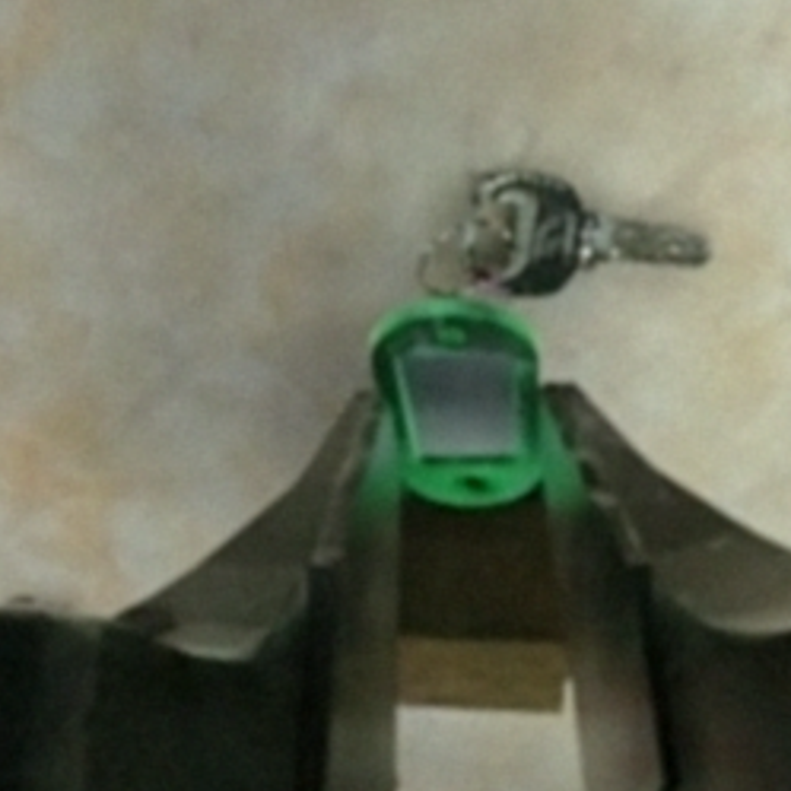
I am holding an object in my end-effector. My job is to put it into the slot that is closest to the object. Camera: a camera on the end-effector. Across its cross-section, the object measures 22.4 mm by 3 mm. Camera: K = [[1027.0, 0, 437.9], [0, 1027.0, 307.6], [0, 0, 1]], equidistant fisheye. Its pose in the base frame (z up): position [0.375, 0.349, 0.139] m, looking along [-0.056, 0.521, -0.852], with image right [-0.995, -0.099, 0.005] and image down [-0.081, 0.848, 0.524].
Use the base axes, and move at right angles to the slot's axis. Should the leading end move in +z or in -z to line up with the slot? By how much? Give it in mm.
8.2 mm -z

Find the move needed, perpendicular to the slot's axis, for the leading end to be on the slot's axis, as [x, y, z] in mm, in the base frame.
[0.8, -2.7, -8.2]

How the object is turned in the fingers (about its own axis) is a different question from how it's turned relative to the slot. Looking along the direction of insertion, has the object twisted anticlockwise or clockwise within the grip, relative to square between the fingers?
clockwise

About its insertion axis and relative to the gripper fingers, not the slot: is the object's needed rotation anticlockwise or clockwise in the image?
anticlockwise

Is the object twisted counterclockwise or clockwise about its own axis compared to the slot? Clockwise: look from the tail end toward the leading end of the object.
counterclockwise

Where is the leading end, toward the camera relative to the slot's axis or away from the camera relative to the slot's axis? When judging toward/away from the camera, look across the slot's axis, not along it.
toward

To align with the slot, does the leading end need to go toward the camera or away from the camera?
away

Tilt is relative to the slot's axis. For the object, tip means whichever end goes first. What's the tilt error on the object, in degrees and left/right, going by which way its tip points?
2° right

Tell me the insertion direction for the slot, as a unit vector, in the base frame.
[-0.16, 0.93, -0.32]

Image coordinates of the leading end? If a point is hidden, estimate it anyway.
x=474, y=498

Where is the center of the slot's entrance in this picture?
x=473, y=487

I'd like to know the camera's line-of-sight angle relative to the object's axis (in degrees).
28

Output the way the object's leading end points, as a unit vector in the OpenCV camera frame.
[0.10, 0.63, 0.77]

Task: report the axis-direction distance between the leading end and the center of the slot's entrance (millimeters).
11.7

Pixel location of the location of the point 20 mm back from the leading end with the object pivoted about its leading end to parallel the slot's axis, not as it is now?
x=469, y=431

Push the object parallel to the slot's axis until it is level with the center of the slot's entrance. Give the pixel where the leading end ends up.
x=477, y=531

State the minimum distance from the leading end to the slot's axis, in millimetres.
8.7
